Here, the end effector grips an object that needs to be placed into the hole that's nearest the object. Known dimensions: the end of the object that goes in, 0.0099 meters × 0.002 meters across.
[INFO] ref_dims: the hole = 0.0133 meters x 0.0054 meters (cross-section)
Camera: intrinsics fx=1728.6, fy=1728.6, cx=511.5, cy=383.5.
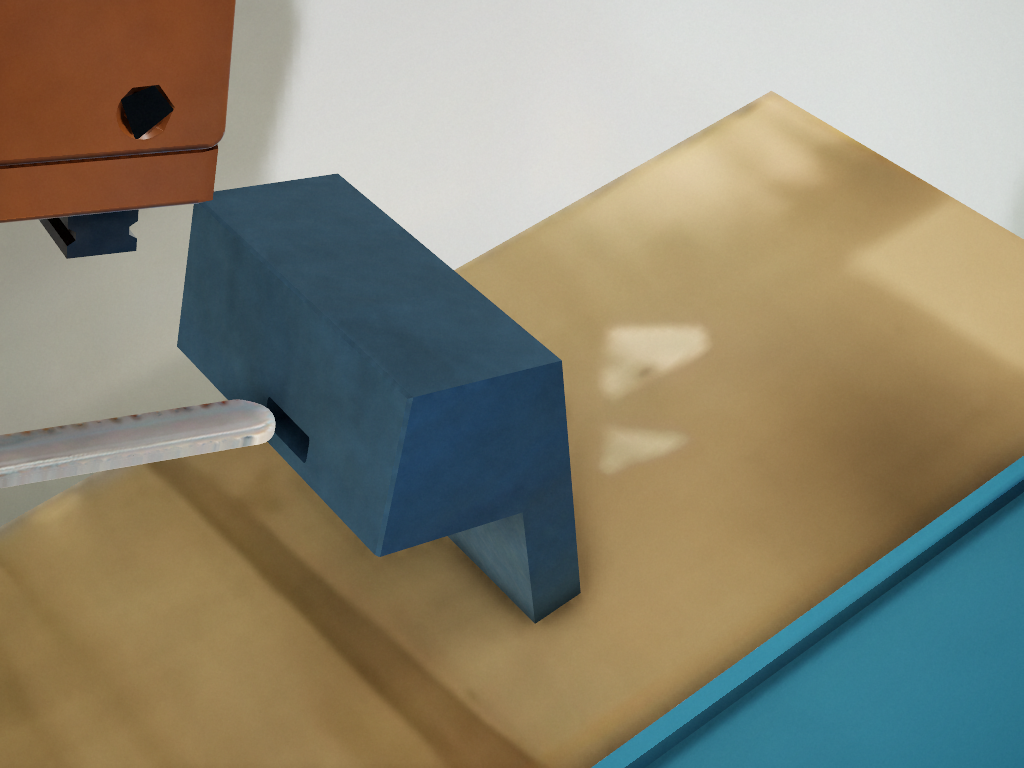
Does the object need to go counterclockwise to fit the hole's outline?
Yes

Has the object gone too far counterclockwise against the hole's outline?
No

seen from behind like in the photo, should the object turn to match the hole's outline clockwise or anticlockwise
anticlockwise

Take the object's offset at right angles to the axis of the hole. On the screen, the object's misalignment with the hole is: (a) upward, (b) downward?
(a) upward

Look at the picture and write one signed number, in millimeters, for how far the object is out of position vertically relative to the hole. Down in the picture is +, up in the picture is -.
-2.3 mm

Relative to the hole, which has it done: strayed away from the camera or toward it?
away

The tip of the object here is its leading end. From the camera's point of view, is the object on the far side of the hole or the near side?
The far side

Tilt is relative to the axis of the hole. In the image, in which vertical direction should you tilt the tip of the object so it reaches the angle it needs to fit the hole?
Up

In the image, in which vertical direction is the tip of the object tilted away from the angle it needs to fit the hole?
Down

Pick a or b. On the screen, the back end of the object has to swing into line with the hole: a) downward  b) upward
a

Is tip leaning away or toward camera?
toward

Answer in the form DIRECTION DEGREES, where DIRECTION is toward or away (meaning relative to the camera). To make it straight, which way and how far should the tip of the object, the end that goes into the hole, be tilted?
away 6

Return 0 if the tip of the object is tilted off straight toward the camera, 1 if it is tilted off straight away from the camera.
0
